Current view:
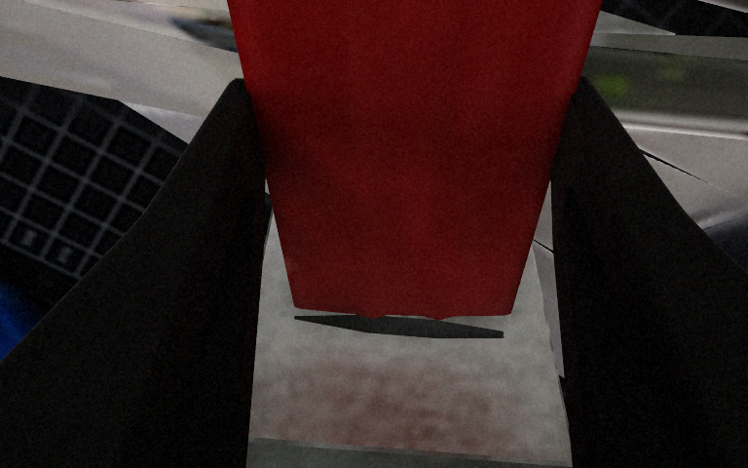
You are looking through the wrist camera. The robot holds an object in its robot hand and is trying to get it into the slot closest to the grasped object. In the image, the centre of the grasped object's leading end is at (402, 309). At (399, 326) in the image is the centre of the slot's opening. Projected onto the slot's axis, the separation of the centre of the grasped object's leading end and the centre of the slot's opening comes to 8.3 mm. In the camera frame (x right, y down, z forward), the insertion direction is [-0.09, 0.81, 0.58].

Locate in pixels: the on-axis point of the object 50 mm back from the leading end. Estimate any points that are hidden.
(406, 172)
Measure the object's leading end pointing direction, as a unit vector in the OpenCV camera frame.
[0.01, 0.49, 0.87]
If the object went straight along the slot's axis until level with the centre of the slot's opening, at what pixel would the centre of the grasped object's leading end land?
(398, 339)
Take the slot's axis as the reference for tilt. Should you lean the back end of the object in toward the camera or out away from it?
away
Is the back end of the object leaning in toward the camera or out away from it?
toward
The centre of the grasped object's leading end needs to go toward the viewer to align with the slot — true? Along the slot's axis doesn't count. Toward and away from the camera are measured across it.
no
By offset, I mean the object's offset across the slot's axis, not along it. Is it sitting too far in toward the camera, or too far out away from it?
Too far in toward the camera
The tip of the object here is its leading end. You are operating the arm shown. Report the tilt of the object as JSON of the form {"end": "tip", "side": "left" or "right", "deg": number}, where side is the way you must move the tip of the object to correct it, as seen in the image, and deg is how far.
{"end": "tip", "side": "left", "deg": 3}
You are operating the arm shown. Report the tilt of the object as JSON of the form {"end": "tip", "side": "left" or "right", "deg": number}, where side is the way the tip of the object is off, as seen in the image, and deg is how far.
{"end": "tip", "side": "right", "deg": 3}
